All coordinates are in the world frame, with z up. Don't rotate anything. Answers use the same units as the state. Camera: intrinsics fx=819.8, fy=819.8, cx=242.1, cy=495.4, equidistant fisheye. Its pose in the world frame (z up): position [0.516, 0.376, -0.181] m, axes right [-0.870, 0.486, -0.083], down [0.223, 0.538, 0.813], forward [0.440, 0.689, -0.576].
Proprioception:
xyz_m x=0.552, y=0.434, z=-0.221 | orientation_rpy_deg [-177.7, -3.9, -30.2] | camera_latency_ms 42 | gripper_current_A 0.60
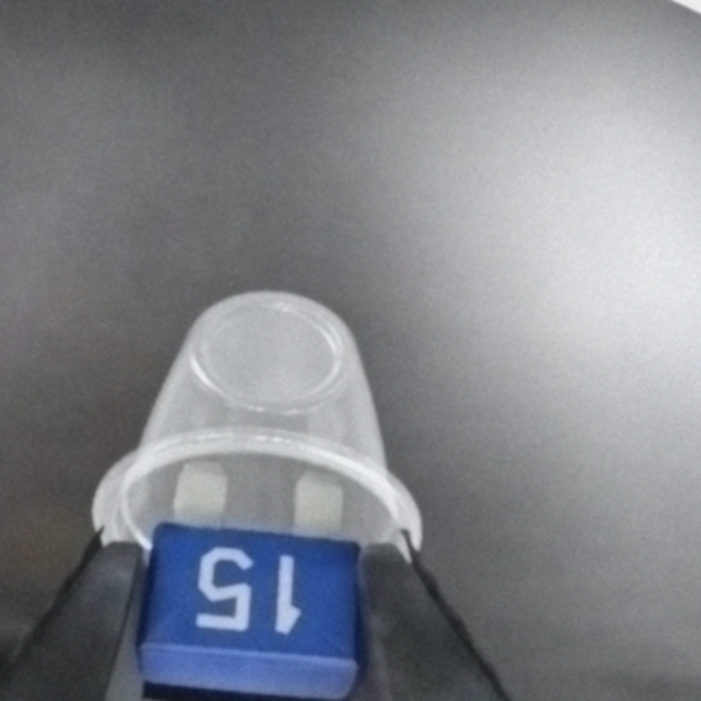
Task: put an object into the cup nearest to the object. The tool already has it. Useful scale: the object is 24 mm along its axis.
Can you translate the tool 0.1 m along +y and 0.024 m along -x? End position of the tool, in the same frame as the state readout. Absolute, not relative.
x=0.528, y=0.534, z=-0.221
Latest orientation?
[-177.7, -3.9, -30.2]
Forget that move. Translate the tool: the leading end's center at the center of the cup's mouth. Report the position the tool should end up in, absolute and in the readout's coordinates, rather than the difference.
x=0.564, y=0.454, z=-0.226
